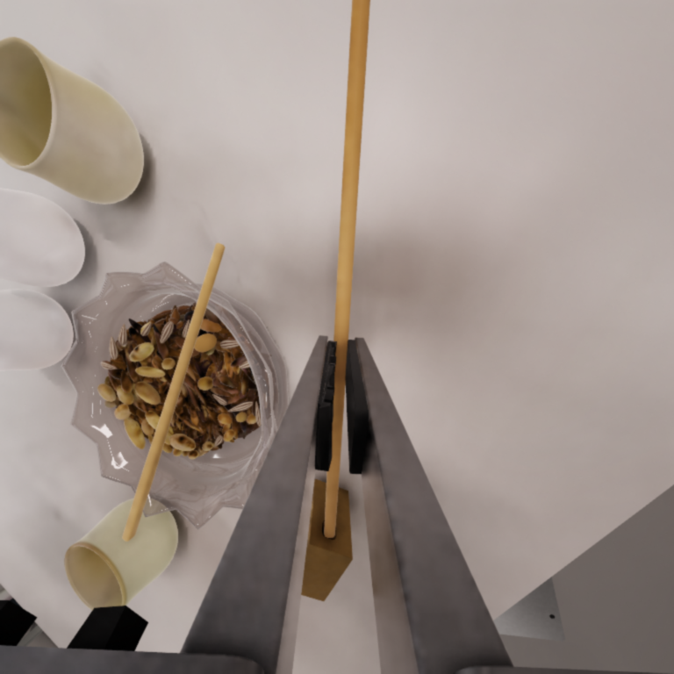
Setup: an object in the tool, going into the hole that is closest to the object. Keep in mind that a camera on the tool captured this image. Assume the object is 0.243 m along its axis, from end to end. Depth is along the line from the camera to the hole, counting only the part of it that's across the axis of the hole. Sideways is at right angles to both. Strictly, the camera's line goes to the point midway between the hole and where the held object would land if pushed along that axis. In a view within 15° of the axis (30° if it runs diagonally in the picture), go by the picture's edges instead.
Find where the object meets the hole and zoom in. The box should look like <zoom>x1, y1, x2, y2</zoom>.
<zoom>300, 490, 400, 590</zoom>
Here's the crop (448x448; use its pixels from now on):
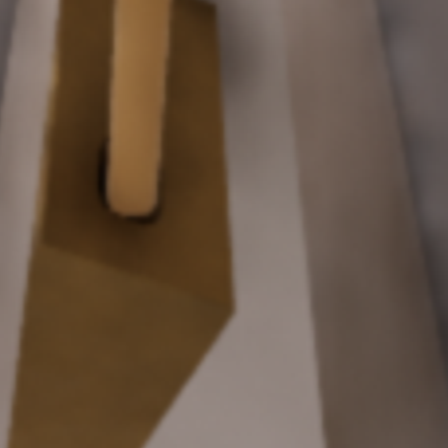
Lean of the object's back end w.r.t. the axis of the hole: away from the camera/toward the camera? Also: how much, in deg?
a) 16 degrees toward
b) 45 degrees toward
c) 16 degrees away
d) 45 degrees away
a
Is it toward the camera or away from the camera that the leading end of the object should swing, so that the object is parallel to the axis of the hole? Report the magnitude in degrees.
toward, 16 degrees
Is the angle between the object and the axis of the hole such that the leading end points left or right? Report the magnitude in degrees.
right, 16 degrees
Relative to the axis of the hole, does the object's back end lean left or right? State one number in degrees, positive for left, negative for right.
+16
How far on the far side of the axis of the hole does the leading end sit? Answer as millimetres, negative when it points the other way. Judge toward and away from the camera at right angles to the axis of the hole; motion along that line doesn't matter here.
-2.7
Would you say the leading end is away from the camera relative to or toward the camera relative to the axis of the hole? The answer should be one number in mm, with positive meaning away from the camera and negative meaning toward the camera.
-2.7
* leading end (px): (131, 189)
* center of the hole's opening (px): (130, 179)
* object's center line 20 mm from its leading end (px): (137, 94)
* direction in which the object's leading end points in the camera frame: [-0.05, 0.94, 0.34]
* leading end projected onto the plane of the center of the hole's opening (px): (126, 199)
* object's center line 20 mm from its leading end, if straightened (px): (192, 91)
